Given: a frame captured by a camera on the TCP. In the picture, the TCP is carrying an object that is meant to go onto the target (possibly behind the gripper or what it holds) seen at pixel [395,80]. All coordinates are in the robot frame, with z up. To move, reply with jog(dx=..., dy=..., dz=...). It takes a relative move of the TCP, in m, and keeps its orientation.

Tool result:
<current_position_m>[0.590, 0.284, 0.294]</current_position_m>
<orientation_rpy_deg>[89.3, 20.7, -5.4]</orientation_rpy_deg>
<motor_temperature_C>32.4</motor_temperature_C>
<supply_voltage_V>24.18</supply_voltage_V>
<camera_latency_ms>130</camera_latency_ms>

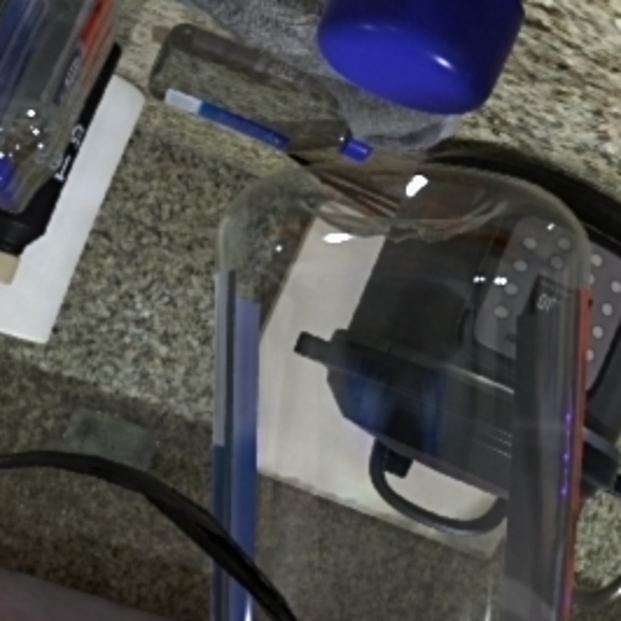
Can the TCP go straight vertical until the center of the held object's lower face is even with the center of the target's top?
jog(dx=0.000, dy=0.000, dz=-0.015)
